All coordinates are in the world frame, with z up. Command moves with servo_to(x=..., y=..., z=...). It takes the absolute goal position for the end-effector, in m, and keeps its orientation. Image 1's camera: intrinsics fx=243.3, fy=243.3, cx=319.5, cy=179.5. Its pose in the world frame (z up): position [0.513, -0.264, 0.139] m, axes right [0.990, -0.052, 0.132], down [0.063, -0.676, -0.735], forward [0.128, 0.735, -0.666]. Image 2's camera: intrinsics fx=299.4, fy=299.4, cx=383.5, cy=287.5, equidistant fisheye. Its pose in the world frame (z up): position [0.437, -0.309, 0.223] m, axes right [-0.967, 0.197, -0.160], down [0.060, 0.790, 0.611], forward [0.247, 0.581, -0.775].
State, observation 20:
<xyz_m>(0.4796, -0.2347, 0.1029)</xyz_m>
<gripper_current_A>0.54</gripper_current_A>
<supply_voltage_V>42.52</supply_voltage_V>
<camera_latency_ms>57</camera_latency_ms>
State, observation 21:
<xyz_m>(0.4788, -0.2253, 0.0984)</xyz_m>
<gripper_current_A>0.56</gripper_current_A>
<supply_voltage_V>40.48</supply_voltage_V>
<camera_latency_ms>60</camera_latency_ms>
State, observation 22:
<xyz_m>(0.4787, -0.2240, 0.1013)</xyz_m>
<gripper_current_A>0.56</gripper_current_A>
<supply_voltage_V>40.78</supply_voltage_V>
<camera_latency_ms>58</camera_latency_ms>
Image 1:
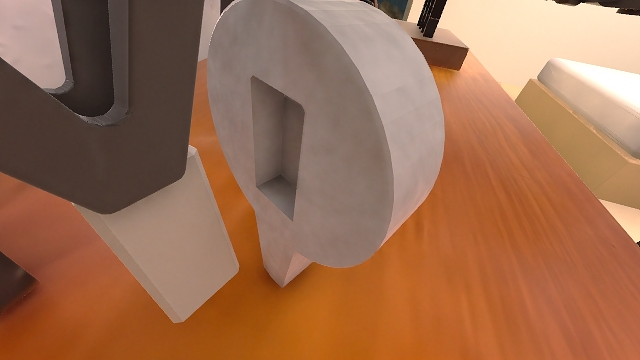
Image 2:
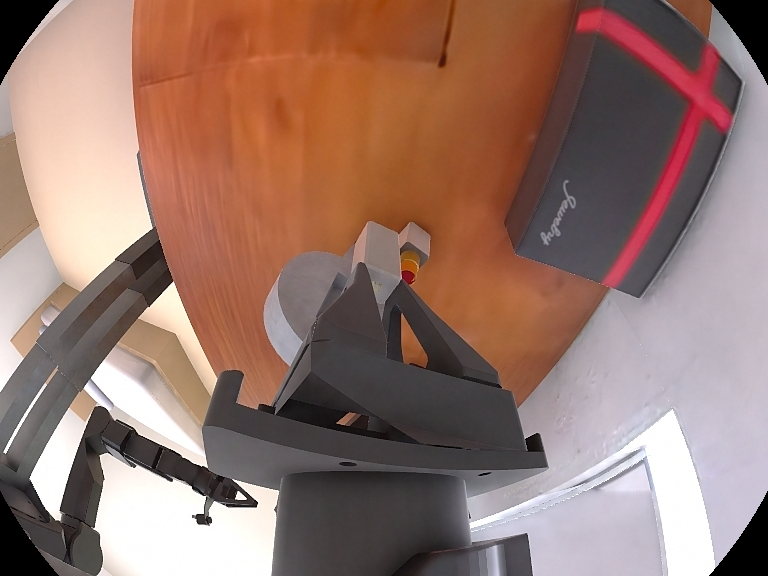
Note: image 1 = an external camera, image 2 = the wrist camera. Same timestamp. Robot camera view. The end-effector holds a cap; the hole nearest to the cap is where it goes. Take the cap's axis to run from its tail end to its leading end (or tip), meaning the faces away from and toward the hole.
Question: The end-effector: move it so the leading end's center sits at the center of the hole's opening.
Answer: servo_to(x=0.4974, y=-0.2077, z=0.1070)
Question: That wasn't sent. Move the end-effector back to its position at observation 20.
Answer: servo_to(x=0.4796, y=-0.2347, z=0.1029)
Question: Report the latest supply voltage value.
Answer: 40.78 V
